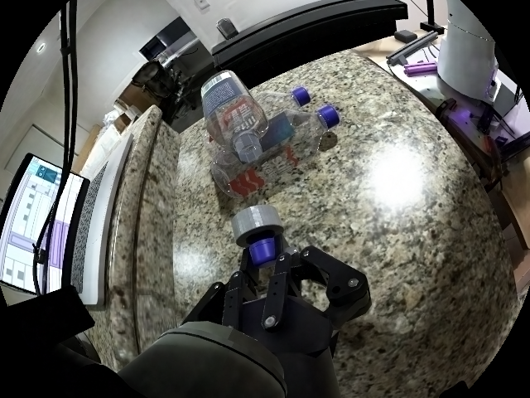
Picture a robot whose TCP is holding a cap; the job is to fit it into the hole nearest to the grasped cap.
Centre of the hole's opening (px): [260, 237]
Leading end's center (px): [263, 244]
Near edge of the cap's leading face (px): [261, 239]
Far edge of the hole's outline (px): [262, 242]
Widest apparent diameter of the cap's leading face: 30 px
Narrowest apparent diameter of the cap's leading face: 10 px
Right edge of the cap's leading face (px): [277, 240]
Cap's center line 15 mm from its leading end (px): [268, 258]
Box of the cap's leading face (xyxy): [249, 237, 277, 250]
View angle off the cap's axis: 70°
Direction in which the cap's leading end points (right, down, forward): [-0.29, -0.79, 0.53]
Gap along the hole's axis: 10 mm
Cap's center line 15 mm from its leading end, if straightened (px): [268, 258]
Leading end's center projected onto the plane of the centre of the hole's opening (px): [260, 236]

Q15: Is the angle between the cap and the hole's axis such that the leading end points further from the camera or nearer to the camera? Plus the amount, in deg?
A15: 0°

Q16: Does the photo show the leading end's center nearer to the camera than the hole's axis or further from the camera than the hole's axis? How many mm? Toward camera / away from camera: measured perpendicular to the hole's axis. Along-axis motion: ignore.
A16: Can't tell exactly from this view: probably between 11 mm nearer and 1 mm further. A closer look or another angle would help.

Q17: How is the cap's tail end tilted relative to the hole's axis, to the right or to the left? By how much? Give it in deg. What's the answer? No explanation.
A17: 0°
